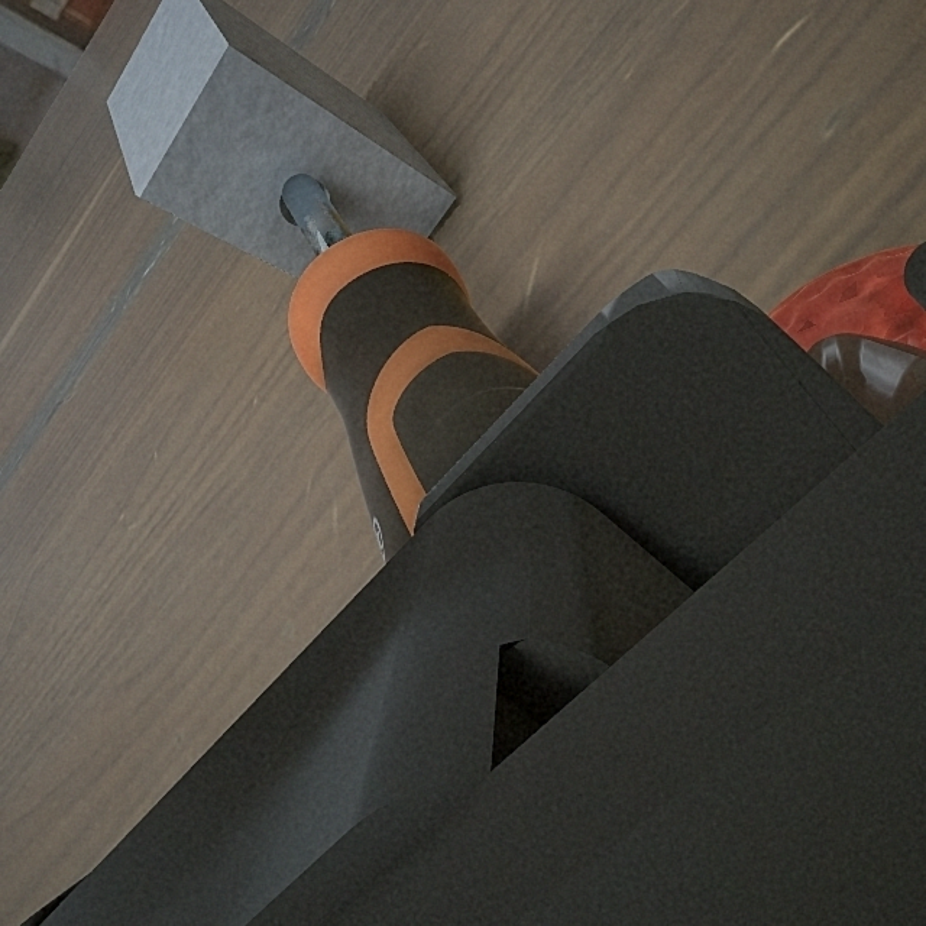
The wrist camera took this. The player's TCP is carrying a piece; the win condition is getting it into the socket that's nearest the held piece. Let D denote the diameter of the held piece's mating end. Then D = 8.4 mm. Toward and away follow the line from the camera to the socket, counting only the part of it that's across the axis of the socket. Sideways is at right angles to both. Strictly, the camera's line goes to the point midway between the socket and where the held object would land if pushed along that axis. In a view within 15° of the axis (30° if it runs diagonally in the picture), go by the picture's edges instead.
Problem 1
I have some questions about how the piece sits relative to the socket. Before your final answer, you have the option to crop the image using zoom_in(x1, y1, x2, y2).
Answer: zoom_in(240, 120, 400, 280)
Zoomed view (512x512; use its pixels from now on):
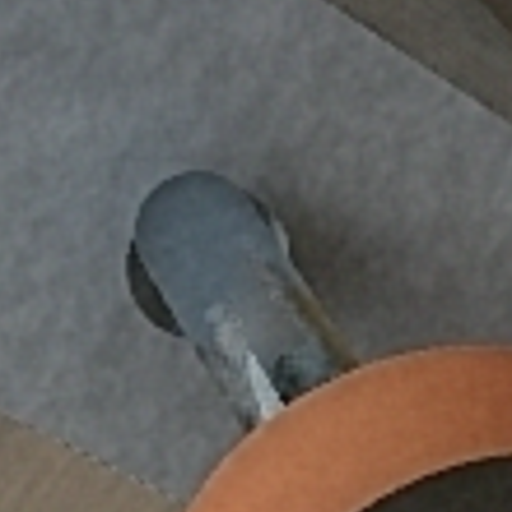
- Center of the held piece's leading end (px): x=194, y=228
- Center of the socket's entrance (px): x=208, y=264
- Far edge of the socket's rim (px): x=248, y=328
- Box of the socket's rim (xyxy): [127, 184, 288, 340]
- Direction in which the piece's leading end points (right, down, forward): [-0.39, -0.63, 0.68]
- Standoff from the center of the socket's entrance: 1.4 mm
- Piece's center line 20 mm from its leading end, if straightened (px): x=274, y=357
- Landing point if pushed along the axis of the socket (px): x=188, y=220
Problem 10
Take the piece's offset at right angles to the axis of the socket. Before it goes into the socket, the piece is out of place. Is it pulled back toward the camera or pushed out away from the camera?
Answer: Pulled back
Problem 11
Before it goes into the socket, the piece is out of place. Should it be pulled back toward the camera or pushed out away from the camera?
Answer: Pushed out
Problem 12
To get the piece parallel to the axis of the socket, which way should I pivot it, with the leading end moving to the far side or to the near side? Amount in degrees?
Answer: 2° to the far side
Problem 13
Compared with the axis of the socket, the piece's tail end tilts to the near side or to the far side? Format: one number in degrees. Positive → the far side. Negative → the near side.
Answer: 2
